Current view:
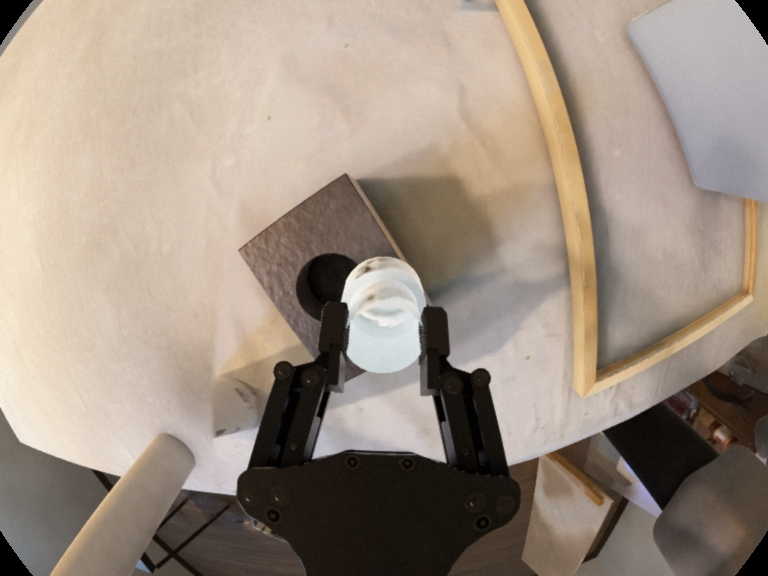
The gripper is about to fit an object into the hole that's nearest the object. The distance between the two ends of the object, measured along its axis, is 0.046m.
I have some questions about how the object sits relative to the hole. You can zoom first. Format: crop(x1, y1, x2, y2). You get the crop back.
crop(280, 160, 530, 410)
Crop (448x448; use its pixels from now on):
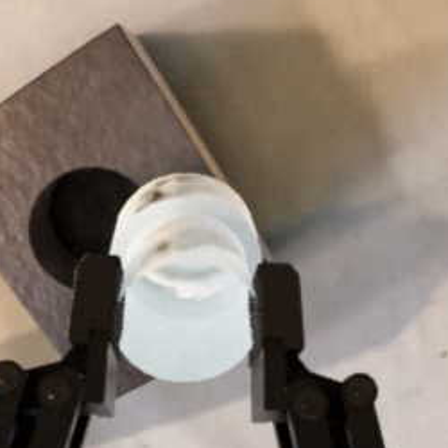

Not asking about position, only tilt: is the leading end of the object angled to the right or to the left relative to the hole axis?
left

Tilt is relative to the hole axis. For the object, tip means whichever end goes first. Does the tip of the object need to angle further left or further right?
Further right

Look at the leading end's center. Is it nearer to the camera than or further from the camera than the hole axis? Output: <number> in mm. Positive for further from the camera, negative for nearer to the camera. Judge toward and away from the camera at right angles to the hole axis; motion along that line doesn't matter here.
-11.4

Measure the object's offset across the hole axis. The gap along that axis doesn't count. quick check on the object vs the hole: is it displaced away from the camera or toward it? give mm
toward the camera, 11.4 mm

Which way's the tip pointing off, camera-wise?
Toward the camera.

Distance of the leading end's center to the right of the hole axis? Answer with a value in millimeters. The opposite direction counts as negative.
25.5

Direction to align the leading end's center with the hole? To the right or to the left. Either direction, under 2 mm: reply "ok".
left

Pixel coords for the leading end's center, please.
(184, 235)

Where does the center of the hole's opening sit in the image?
(91, 231)

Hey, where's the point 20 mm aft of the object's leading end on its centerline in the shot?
(184, 269)

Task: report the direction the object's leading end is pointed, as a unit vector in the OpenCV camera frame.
[0.00, -0.41, 0.91]

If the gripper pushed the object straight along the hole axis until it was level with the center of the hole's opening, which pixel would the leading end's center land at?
(184, 225)
